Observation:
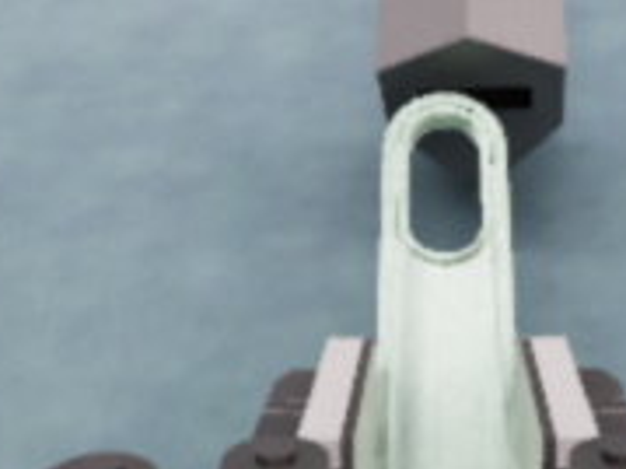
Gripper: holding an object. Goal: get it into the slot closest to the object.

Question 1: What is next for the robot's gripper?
Swing the object's back end 4° toward the camera, pivoting on its leading end. Twist it 4° counterclockwise, as seen from its back end. Move the object 5.0 mm right and 5.7 mm away from the camera. Then slide it straight in.
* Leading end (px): (444, 100)
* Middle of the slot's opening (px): (473, 99)
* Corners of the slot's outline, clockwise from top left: (412, 89), (531, 86), (532, 109), (416, 112)
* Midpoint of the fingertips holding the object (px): (447, 417)
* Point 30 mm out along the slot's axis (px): (472, 252)
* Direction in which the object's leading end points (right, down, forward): [-0.01, -0.88, 0.48]
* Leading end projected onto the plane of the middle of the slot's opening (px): (444, 81)
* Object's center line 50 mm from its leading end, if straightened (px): (440, 379)
